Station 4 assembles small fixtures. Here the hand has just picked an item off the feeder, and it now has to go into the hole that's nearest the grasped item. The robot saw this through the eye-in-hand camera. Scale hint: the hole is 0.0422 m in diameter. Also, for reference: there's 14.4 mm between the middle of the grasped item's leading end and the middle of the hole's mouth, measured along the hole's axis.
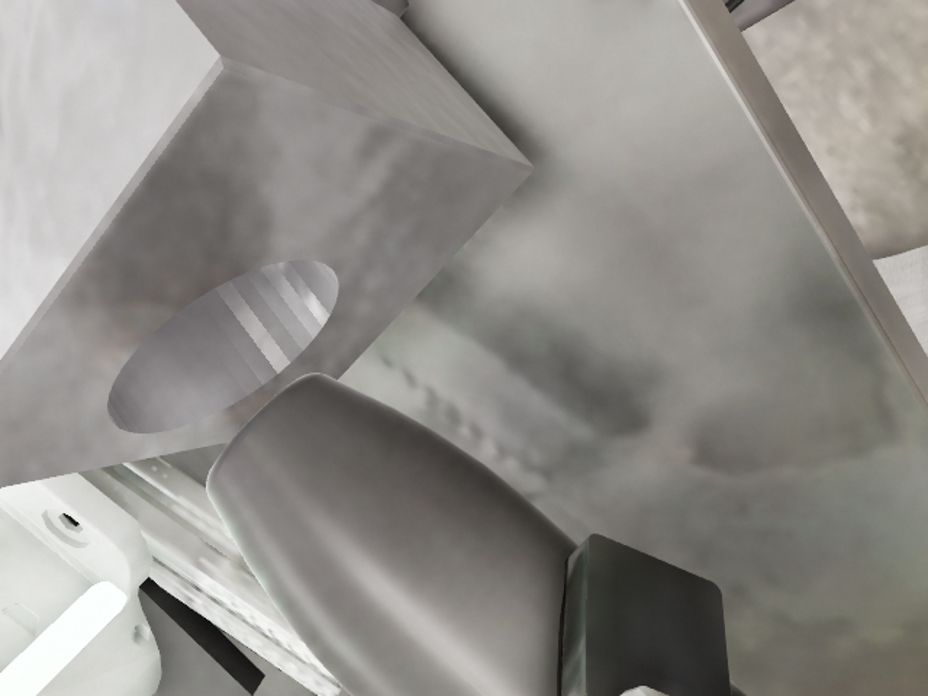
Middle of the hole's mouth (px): [230, 350]
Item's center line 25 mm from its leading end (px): [379, 536]
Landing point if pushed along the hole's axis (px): [210, 357]
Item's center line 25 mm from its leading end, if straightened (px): [353, 557]
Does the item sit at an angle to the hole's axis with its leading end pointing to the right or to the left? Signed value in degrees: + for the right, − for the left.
-11
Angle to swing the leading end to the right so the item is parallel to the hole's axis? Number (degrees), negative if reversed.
11
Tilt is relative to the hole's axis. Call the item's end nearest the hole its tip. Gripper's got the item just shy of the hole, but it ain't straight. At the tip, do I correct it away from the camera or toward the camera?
Away
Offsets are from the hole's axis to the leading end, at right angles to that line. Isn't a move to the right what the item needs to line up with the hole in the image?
Yes
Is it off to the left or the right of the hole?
left
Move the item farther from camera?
Yes
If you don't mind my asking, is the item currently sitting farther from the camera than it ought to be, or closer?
closer
